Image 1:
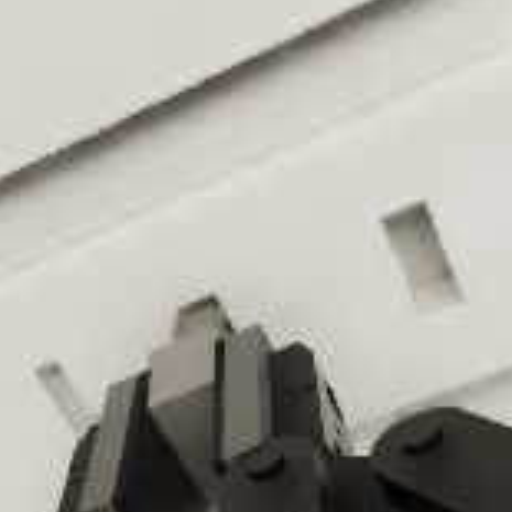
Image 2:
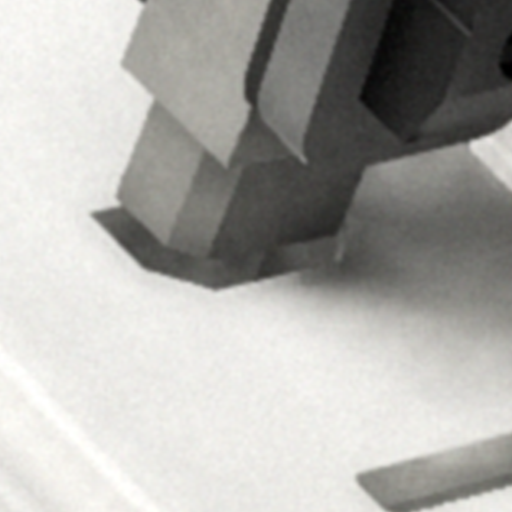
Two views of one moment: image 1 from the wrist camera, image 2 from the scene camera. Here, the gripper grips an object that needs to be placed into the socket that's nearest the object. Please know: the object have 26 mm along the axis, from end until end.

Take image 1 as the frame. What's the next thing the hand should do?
Swing the object's rear end 4.1° to the near side, pivoting on its leading end. Then guide it straight in.
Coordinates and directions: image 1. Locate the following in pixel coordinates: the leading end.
[213, 352]
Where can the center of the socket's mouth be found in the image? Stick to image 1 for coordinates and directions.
[212, 350]
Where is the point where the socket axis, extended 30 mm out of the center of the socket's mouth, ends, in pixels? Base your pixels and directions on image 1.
[207, 448]
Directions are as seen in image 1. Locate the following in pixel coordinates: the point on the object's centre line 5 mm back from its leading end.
[213, 369]
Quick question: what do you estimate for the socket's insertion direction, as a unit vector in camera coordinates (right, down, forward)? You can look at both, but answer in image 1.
[0.03, -0.56, 0.83]
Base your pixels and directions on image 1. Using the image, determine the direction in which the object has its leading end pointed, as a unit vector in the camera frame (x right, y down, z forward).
[0.00, -0.61, 0.79]
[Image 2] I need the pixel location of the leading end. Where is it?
[236, 213]
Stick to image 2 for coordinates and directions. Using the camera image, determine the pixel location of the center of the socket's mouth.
[235, 229]
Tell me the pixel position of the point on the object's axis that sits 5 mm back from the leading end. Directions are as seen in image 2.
[260, 156]
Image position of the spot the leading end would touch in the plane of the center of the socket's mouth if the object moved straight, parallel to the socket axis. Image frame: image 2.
[232, 227]
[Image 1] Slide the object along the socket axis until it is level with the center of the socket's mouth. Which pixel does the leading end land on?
[213, 349]
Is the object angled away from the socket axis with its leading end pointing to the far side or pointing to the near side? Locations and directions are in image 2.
Near side
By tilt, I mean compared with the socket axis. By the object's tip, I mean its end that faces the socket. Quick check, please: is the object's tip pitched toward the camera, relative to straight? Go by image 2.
Yes
